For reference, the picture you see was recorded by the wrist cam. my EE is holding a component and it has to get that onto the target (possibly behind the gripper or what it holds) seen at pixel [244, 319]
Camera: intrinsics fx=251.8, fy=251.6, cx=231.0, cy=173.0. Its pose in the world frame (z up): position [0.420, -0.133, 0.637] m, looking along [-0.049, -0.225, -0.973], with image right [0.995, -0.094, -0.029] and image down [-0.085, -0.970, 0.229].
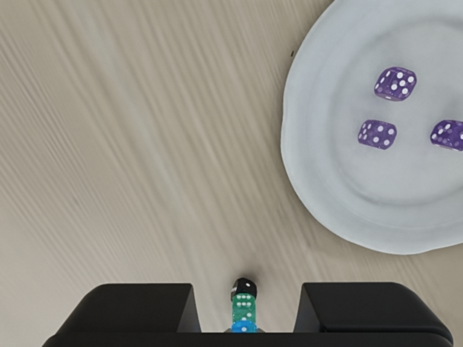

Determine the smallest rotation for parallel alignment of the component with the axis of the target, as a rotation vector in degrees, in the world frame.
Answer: [0, 0, 0]
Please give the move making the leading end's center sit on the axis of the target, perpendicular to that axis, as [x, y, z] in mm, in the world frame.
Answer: [0.4, 1.7, 0.0]
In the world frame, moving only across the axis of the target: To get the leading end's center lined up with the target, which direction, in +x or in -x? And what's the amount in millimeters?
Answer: +x, 0.4 mm
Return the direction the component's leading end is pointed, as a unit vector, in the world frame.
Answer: [0.00, -0.01, -1.00]
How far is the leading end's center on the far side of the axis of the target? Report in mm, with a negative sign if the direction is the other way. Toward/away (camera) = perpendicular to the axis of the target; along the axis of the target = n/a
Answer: 1.8
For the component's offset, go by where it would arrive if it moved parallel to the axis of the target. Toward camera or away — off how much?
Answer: 1.8 mm away from the camera.
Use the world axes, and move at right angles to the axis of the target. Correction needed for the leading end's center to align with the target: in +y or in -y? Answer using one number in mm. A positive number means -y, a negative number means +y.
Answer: -1.7
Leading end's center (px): [243, 329]
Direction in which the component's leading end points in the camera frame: [0.03, -0.22, 0.97]
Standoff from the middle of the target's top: 5.4 mm
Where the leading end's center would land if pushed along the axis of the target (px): [243, 321]
